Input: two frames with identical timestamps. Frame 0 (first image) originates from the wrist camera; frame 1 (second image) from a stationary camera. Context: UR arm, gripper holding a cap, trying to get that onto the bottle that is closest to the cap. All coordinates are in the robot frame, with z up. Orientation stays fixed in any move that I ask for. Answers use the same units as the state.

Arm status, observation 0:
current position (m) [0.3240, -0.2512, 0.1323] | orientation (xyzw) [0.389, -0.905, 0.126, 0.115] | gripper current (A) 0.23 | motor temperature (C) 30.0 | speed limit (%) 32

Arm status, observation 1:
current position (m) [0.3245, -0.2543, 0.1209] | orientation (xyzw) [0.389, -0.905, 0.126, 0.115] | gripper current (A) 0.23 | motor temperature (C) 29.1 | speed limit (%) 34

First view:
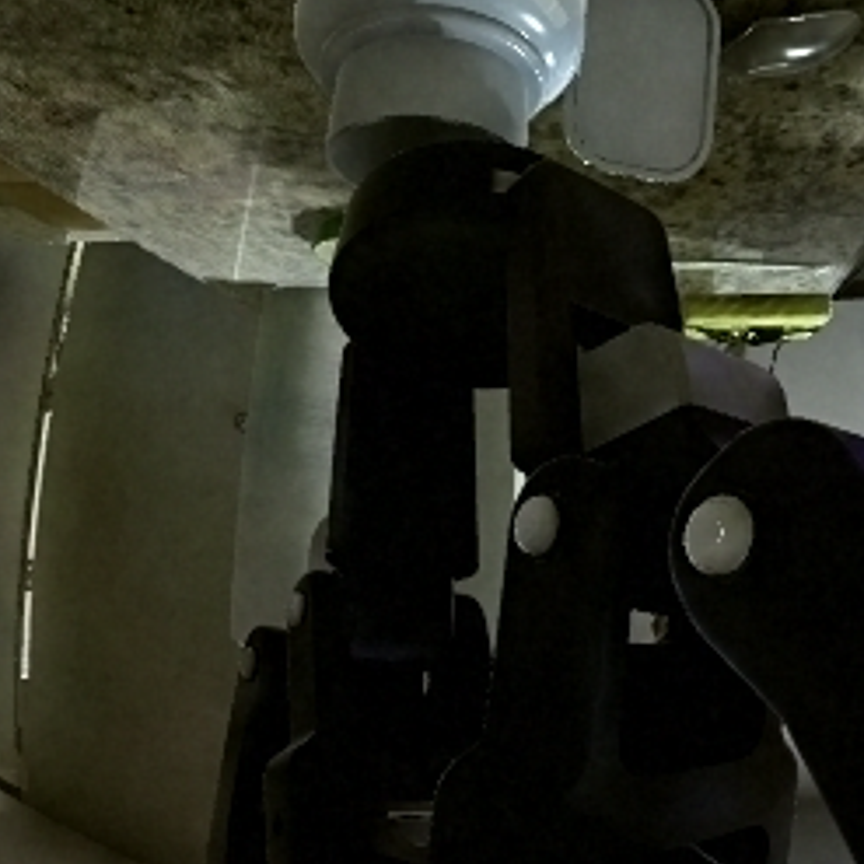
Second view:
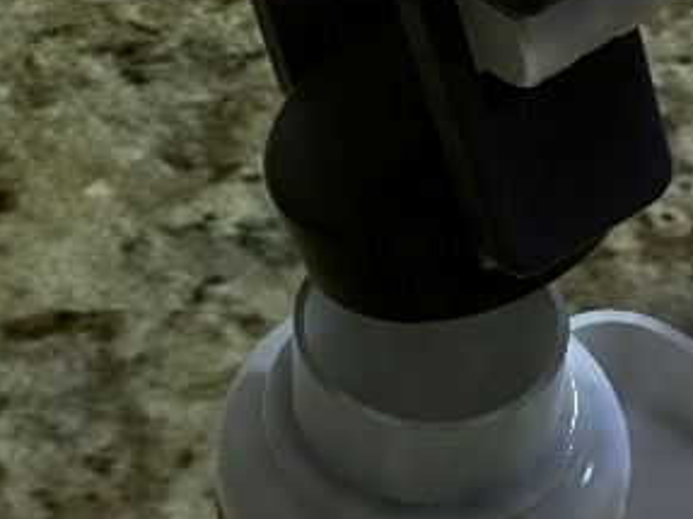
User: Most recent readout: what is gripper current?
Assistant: 0.23 A
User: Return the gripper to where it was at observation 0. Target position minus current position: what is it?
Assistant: [-0.0005, 0.0031, 0.0114]
